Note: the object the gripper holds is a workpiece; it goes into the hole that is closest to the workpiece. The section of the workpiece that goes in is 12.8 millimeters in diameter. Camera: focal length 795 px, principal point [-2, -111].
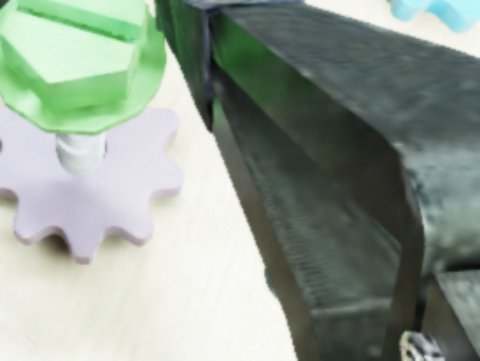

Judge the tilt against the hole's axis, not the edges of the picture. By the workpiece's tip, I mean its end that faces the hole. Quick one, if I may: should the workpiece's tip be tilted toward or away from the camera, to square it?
Away
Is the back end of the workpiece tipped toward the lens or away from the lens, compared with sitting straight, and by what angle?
Away from the lens, 4°
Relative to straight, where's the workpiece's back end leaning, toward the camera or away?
It's leaning away from the camera.
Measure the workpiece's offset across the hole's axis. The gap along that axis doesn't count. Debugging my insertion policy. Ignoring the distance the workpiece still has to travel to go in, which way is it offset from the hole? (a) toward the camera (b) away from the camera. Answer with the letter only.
a
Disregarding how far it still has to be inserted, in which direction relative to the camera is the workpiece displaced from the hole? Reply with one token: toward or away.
toward
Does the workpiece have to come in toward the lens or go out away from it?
out
